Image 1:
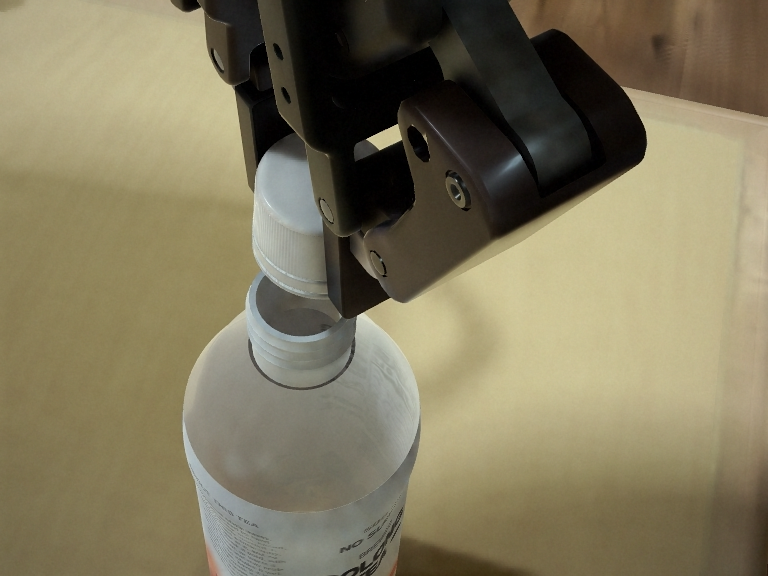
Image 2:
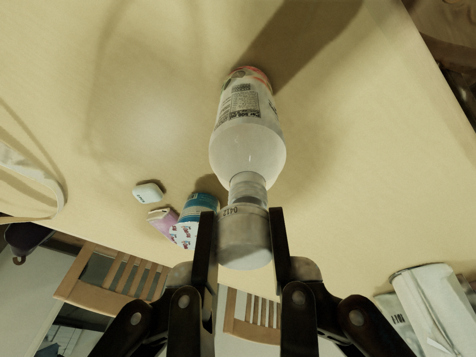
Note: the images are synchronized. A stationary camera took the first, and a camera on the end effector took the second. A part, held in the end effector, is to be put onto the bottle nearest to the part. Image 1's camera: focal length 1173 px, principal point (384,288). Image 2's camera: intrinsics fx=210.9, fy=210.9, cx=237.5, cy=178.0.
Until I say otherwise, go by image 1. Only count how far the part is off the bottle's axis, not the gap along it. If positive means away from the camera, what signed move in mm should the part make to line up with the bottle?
-5.5 mm
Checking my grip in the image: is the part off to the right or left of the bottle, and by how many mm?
Right, 4.9 mm
